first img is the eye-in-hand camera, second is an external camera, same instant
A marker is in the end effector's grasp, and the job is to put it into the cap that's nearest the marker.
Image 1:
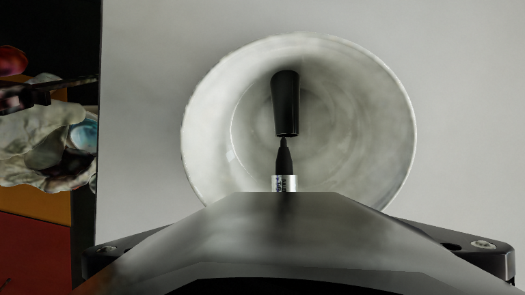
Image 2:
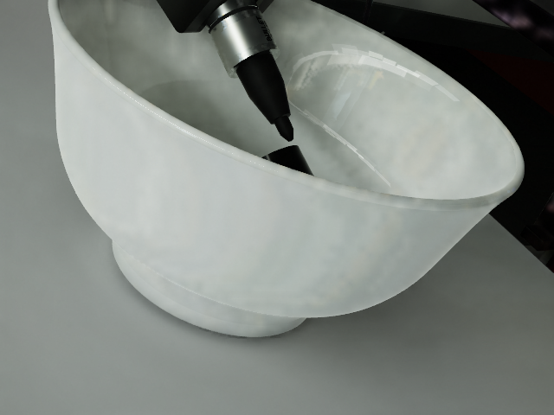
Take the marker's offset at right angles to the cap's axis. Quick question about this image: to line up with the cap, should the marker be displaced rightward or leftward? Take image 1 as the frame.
It should be displaced rightward.
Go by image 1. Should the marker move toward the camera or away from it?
away
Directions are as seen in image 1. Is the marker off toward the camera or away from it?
toward
